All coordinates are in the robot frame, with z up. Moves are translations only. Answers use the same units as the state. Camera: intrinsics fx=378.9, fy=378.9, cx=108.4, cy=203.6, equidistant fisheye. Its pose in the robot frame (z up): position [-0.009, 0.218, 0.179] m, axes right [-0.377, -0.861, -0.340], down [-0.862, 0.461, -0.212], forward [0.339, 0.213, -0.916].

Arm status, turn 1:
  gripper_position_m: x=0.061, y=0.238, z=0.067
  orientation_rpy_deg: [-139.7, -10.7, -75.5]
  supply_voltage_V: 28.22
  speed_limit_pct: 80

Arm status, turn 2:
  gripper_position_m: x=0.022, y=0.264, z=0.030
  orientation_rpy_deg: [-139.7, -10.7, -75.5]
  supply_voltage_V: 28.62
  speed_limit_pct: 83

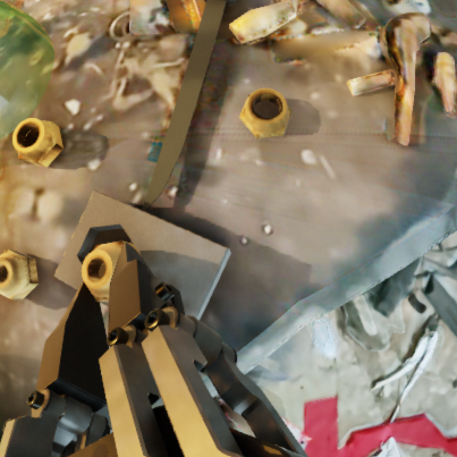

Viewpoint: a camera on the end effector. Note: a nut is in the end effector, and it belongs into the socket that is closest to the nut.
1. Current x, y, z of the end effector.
x=0.022, y=0.264, z=0.030
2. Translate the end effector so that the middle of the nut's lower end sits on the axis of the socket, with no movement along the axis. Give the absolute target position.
x=0.035, y=0.268, z=0.030
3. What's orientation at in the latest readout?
[-139.7, -10.7, -75.5]
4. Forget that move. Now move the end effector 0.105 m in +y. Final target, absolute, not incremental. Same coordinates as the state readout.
x=0.022, y=0.369, z=0.030
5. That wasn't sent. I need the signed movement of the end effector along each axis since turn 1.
x=-0.039, y=0.026, z=-0.037
